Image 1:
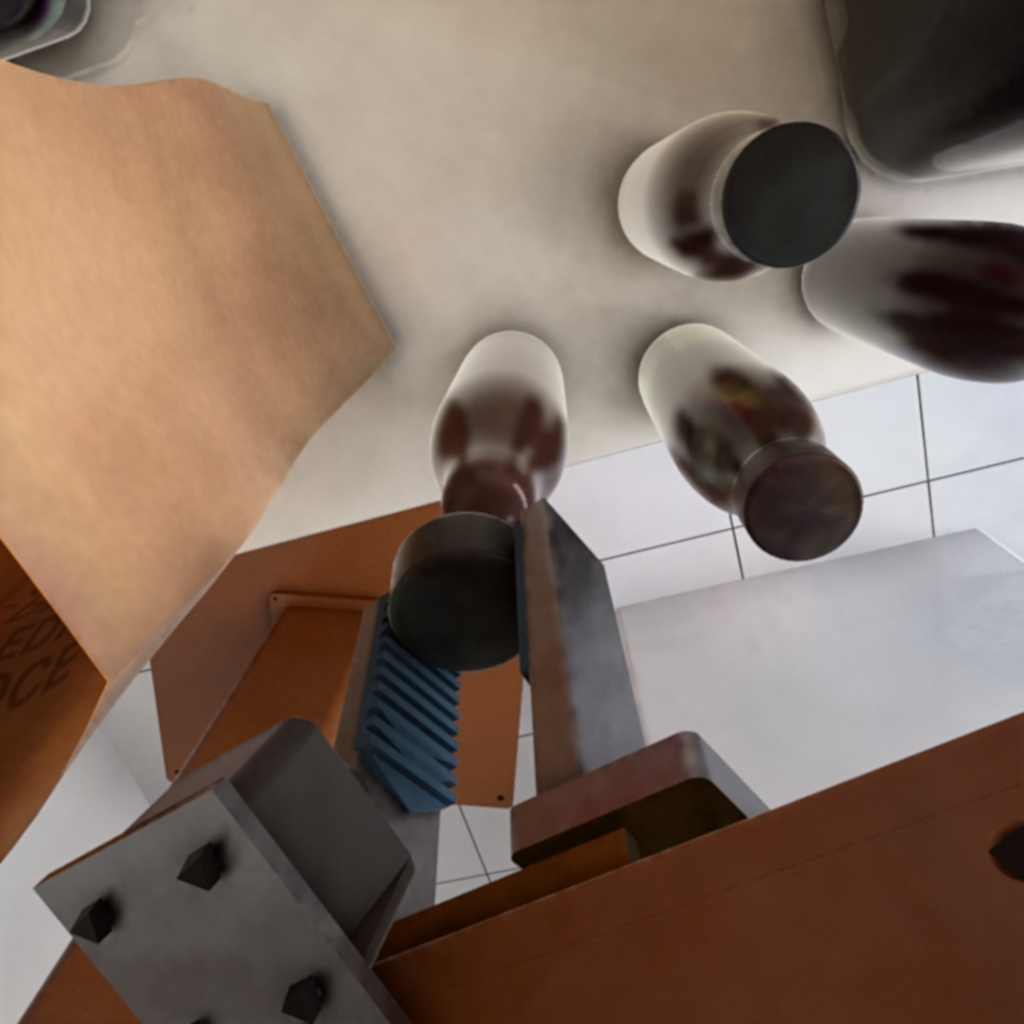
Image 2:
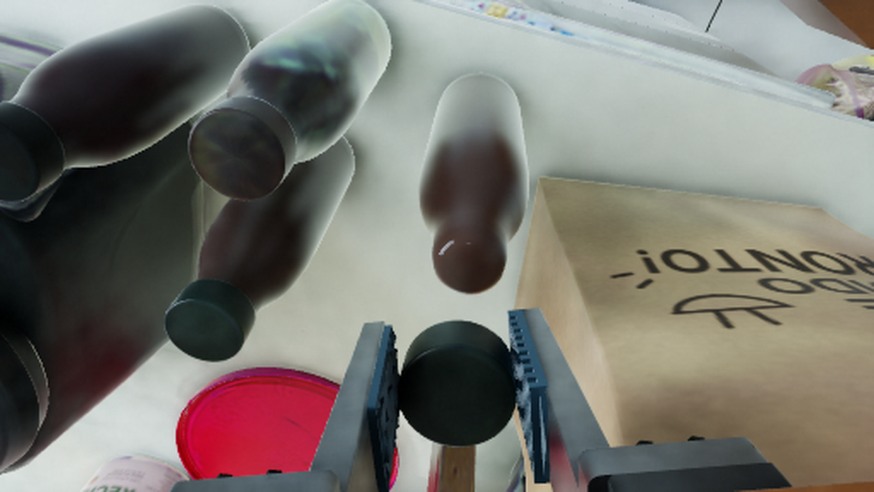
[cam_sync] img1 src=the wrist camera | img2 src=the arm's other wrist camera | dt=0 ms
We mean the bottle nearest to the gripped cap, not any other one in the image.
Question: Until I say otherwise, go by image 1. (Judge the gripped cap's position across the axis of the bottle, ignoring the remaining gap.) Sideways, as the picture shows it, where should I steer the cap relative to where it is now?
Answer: Further right

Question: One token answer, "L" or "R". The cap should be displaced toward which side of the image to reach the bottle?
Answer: R

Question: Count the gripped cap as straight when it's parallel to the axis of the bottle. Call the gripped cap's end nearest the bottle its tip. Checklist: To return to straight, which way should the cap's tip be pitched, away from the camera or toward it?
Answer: The tip should be pitched 8.0° away from the camera.

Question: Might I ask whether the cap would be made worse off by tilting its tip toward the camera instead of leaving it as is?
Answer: Yes

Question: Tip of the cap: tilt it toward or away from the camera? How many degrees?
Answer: Away, 8.0°

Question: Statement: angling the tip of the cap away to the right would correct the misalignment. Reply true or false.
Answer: true

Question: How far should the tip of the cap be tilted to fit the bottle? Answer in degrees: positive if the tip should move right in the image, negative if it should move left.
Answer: +8.2°

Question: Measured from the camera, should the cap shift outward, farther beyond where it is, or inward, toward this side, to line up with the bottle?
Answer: Outward

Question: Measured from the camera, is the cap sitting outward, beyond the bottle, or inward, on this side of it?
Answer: Inward
